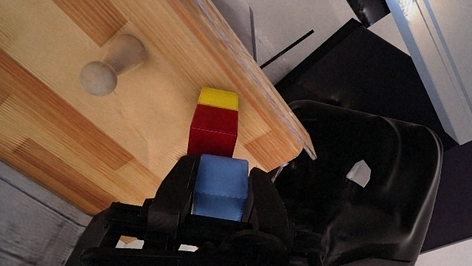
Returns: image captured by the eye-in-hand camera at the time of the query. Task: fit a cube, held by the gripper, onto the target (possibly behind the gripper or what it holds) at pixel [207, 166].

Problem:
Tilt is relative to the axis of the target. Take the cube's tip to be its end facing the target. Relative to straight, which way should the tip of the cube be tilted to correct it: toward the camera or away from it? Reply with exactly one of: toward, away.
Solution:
away
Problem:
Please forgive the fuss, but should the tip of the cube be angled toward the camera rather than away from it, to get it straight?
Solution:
No
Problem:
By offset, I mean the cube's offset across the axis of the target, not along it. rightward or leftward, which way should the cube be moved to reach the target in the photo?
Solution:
leftward
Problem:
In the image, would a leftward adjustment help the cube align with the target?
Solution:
Yes
